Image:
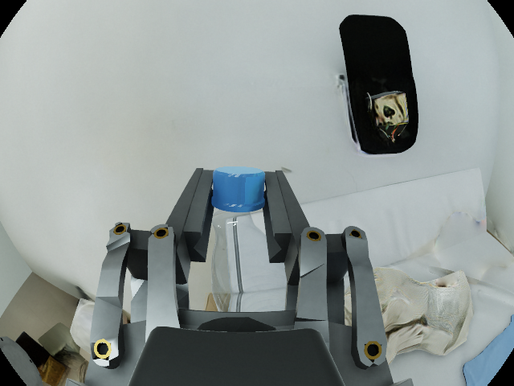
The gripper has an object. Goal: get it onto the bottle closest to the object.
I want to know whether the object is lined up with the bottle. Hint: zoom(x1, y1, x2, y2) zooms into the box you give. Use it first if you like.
zoom(180, 130, 300, 250)
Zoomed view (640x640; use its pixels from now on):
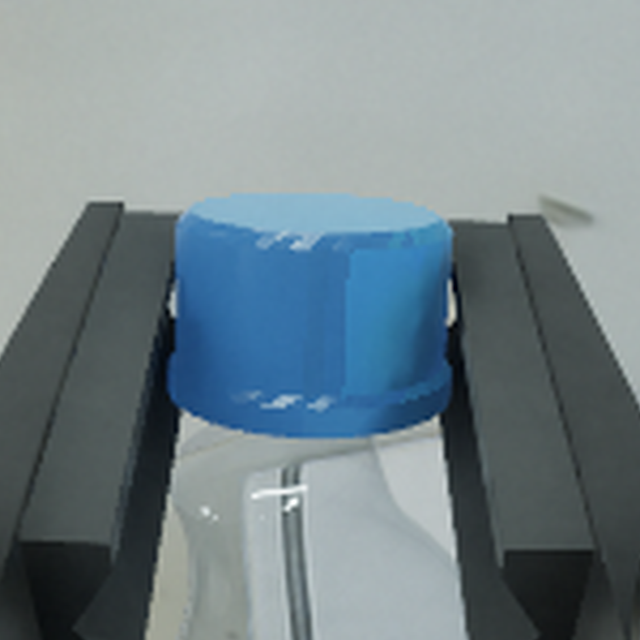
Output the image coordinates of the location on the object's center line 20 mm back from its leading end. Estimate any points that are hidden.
(314, 218)
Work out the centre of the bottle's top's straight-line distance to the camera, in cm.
13.4 cm
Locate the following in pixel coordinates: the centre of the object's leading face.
(309, 389)
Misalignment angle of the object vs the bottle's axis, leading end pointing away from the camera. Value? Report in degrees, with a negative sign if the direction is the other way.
-8
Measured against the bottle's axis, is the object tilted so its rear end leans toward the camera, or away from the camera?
Away
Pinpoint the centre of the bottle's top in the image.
(267, 452)
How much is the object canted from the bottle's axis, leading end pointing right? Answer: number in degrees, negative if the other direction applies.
-17
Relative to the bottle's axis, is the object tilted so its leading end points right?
No
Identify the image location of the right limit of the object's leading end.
(445, 387)
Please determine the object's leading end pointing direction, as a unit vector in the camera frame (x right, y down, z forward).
[-0.05, 0.96, 0.26]
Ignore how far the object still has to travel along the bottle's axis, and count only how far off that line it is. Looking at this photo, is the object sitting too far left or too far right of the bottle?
It's sitting too far right.
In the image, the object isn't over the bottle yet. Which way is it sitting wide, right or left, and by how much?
Right, 6.9 mm
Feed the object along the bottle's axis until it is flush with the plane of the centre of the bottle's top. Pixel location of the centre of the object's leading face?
(325, 447)
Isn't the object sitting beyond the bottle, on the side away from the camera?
No
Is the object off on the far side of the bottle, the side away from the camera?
No
